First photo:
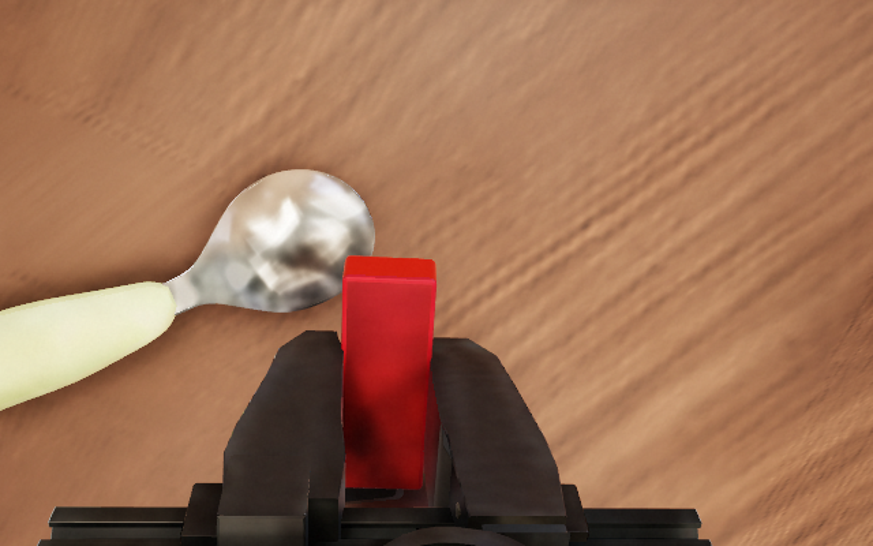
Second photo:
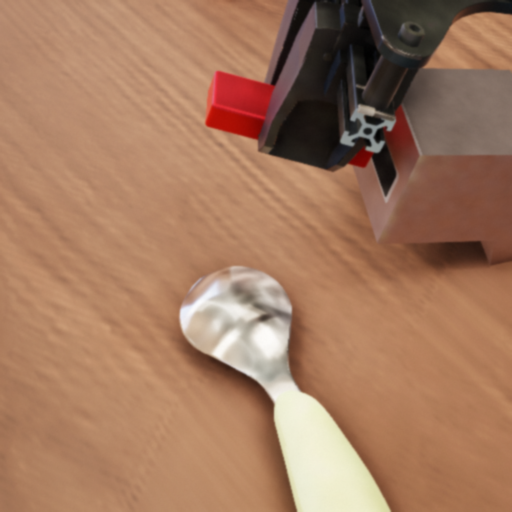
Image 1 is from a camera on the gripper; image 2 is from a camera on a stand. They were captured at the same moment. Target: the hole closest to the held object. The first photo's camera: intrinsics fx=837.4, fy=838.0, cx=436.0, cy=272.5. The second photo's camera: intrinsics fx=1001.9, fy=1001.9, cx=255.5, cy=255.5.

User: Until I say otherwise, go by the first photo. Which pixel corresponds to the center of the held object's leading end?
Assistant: x=381, y=475
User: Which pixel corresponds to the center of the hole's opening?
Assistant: x=353, y=485
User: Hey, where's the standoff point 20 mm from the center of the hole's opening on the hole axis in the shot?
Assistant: x=332, y=403
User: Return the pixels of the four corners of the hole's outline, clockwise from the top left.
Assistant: x=314, y=474, x=400, y=464, x=395, y=496, x=304, y=506
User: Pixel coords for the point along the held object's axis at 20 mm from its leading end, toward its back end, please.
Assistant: x=384, y=397
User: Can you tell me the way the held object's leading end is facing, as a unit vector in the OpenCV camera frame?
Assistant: [-0.07, 0.87, 0.49]
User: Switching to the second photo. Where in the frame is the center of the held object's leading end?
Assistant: x=370, y=140
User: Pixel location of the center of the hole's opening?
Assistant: x=382, y=161
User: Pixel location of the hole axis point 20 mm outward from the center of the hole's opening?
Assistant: x=317, y=162
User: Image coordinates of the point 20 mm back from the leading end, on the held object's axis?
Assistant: x=305, y=123
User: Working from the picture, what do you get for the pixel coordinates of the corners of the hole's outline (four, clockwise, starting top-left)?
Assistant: x=379, y=124, x=397, y=174, x=385, y=198, x=369, y=149
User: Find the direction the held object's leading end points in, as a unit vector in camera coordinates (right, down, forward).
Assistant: [0.95, 0.23, 0.21]
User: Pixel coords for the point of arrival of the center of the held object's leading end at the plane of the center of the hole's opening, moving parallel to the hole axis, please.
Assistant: x=378, y=140
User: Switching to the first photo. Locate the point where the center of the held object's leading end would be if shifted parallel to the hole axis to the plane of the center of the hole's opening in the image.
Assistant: x=383, y=486
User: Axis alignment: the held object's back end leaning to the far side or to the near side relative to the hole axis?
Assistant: Near side
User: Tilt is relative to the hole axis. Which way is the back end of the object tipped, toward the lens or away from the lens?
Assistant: Toward the lens
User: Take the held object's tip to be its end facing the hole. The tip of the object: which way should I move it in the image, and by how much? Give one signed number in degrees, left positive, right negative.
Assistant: -12°
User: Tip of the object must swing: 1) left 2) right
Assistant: 2
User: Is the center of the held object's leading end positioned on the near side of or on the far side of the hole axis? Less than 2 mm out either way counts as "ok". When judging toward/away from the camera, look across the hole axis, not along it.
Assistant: Near side
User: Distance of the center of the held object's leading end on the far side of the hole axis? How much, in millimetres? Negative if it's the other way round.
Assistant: -3
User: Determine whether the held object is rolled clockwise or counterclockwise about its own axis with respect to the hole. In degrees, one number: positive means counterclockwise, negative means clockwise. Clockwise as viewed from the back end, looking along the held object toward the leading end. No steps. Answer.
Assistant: 4
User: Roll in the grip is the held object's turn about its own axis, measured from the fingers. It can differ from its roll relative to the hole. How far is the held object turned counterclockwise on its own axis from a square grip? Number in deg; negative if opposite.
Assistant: -2
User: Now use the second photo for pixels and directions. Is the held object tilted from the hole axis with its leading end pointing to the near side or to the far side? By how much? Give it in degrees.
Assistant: 5° to the near side
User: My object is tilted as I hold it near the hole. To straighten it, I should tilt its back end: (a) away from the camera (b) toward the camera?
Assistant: b
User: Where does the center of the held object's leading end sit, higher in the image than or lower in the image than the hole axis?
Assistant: Higher
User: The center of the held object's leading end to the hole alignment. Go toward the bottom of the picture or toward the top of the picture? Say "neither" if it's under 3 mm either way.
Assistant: Down
